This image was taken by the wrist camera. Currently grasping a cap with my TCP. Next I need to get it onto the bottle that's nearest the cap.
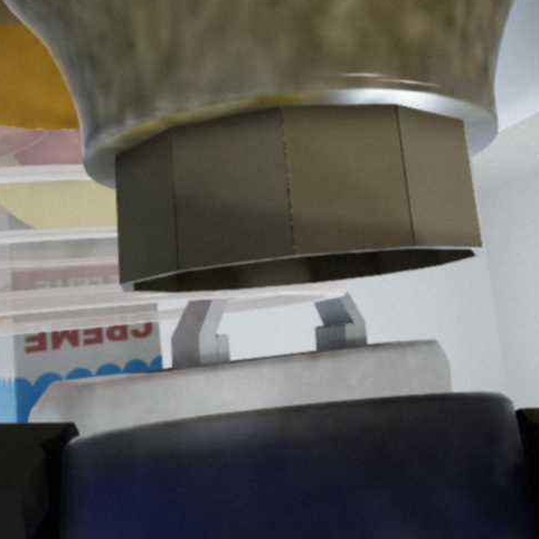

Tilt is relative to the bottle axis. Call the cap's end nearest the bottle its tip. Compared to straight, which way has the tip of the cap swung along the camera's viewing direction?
Away from the camera

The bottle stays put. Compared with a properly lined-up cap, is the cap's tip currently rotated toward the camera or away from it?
The tip is rotated 10° away from the camera.

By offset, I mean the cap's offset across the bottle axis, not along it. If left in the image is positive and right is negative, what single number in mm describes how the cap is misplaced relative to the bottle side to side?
+3.6 mm

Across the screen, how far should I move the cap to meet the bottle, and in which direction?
3.6 mm to the right

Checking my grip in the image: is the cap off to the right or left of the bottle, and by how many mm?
Left, 3.6 mm
